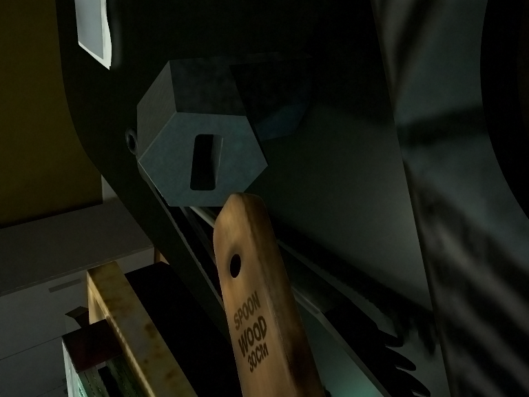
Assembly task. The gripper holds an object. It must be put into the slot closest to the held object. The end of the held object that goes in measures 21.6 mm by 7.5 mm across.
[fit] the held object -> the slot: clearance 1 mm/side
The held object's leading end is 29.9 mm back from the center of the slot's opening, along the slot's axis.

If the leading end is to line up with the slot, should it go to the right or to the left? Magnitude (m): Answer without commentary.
Left, 0.005 m
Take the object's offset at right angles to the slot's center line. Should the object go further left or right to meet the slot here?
left
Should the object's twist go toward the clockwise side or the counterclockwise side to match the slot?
counterclockwise
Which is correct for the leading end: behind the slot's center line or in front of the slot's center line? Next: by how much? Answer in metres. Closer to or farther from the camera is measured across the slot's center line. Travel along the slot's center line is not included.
In front, 0.005 m
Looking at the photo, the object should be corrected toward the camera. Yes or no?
No
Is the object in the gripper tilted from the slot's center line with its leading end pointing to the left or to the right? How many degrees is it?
0°
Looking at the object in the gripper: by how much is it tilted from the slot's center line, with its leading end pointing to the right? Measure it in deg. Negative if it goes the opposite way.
0
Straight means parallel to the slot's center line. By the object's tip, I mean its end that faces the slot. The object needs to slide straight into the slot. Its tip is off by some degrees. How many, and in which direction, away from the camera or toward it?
7 degrees, toward the camera.
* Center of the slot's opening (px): (206, 163)
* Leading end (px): (233, 205)
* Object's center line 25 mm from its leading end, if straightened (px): (249, 270)
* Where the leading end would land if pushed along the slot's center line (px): (219, 148)
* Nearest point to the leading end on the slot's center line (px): (217, 221)
